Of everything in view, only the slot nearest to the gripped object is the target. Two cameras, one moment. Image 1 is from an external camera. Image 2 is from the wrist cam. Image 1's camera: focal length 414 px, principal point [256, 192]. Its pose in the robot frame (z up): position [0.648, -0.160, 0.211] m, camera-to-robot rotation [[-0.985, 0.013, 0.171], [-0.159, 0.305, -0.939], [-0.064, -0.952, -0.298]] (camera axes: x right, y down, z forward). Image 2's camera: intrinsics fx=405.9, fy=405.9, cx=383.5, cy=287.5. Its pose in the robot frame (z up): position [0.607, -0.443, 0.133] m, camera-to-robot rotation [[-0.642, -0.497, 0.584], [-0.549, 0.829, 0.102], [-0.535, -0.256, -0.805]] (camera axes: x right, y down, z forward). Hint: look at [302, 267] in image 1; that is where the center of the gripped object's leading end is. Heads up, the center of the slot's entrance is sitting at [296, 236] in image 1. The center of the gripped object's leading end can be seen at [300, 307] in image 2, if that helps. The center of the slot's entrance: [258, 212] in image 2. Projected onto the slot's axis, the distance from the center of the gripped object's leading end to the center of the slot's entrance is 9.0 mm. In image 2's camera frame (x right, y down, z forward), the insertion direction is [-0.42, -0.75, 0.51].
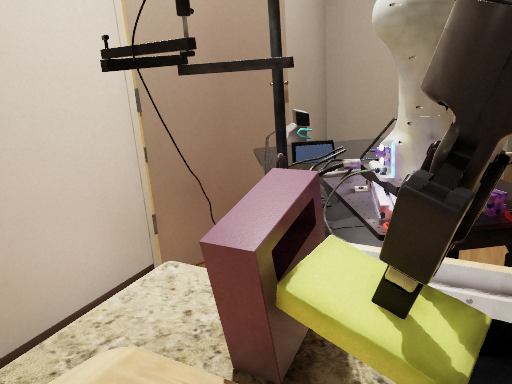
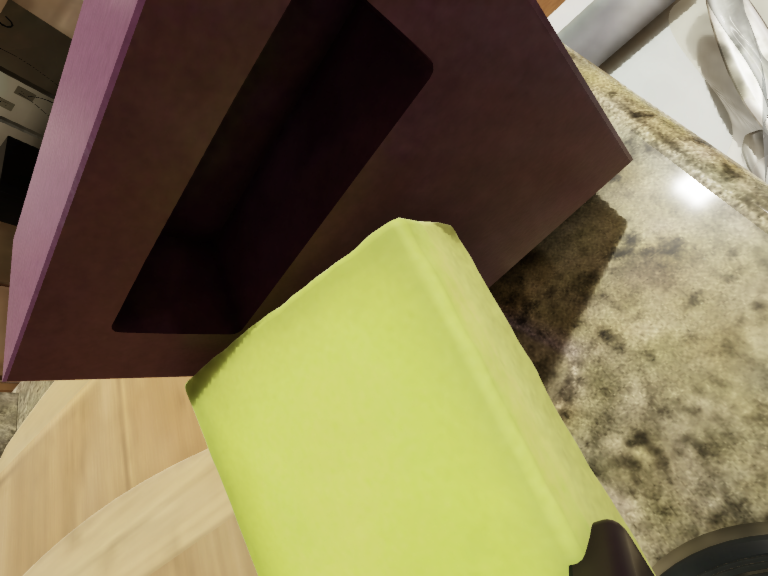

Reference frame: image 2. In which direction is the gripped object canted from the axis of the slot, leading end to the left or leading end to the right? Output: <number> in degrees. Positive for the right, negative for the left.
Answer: -3

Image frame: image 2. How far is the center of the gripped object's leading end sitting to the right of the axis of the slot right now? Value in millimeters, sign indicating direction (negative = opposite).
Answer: 0.8

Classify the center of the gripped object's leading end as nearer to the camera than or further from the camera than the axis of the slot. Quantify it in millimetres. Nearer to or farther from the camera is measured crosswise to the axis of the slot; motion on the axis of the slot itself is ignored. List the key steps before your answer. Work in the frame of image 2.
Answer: Image 2: leading end at [300, 307], slot at [258, 212]
Image 1: leading end at [302, 267], slot at [296, 236]
Let g be the gap along the axis, d the offset away from image 2's camera, and s the offset to the right in image 2
s ≈ 0.8 mm
In image 2 it looks 21.2 mm out along the axis: 0.68 g + 0.74 d - 0.01 s = 21.2
In image 1 it looks 7.5 mm out along the axis: 0.92 g - 0.06 d + 0.38 s = 7.5
Solving: g = 9.1 mm, d = 20.3 mm
Final answer: 20.3 mm further

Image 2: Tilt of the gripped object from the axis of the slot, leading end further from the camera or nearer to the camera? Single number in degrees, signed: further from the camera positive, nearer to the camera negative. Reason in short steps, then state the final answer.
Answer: If it were straight, the gripped object would be seen about 57° from end-on
It's seen about 75° from end-on
Its tail end leans 75 - 57 = 18° further from the camera, so its leading end points nearer to the camera
Final answer: -18

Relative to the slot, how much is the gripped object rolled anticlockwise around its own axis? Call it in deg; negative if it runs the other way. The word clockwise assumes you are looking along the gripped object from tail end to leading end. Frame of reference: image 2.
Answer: 0
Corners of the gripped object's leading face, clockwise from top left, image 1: [275, 283], [329, 232], [325, 252], [272, 305]
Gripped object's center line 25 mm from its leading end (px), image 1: [333, 285]
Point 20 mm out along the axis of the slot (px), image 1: [322, 240]
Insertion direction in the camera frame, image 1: [-0.87, -0.09, 0.48]
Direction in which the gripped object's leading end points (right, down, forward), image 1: [-0.78, -0.40, 0.48]
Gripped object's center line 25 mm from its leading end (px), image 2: [351, 417]
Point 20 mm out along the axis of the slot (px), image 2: [291, 296]
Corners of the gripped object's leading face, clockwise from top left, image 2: [181, 379], [387, 208], [447, 217], [255, 359]
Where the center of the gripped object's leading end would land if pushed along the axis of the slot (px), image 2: [288, 276]
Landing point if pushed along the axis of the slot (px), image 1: [291, 264]

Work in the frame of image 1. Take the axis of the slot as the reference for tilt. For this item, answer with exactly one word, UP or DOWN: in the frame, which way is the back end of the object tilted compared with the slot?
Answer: DOWN
